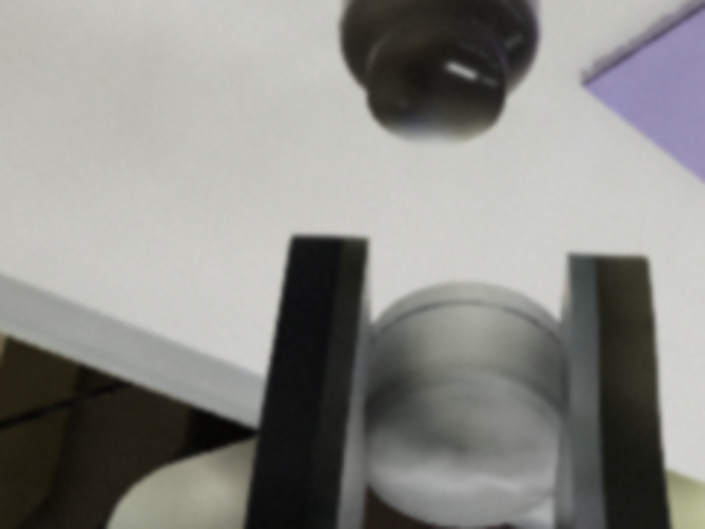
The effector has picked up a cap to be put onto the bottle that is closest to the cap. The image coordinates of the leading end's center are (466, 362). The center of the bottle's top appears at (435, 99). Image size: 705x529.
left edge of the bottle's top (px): (365, 97)
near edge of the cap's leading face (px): (471, 279)
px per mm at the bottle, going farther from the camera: 6.1
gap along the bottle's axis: 3.61 cm
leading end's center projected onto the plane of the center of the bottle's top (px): (475, 102)

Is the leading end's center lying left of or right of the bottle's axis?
right

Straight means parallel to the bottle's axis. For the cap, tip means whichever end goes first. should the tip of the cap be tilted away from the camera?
no

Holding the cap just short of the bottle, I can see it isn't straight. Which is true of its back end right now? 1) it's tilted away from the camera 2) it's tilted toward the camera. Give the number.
2
